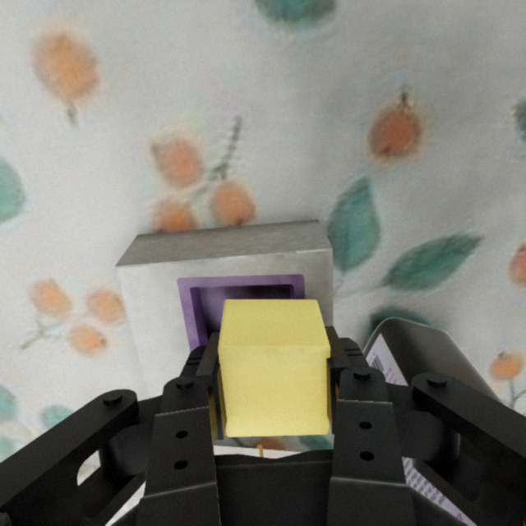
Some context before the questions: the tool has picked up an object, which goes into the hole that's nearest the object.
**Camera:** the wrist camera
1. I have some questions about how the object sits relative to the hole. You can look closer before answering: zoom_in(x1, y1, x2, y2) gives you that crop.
zoom_in(110, 200, 410, 500)
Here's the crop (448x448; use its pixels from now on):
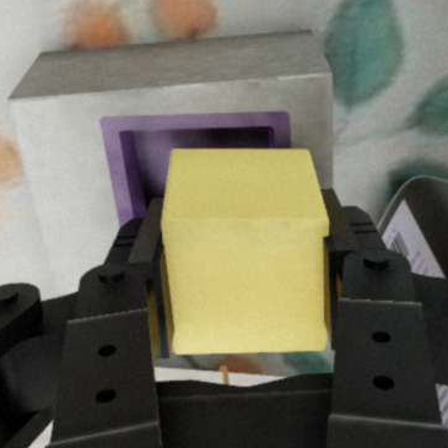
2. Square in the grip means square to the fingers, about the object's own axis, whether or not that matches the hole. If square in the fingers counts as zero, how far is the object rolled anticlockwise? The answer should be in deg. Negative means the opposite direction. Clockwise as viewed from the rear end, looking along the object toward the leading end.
-1
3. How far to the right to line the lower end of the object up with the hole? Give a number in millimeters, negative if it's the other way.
-10.6
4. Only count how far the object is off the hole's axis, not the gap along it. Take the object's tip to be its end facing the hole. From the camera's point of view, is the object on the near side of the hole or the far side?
The far side.
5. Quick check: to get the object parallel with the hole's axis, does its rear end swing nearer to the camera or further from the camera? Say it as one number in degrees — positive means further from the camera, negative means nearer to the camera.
4
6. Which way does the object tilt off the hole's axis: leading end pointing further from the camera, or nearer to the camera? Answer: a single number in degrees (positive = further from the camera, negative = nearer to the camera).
4
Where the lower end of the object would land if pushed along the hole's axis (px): [242, 201]
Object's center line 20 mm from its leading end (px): [245, 252]
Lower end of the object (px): [243, 208]
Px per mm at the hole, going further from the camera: 3.1
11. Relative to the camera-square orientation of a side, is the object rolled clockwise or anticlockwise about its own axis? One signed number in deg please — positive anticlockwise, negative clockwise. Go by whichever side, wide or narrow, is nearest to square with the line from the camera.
1
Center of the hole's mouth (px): [203, 193]
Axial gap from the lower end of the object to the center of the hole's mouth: 3.3 mm
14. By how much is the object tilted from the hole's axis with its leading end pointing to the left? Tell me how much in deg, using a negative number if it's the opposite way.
-2
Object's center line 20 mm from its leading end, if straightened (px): [248, 257]
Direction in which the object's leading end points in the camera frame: [0.00, -0.35, 0.94]
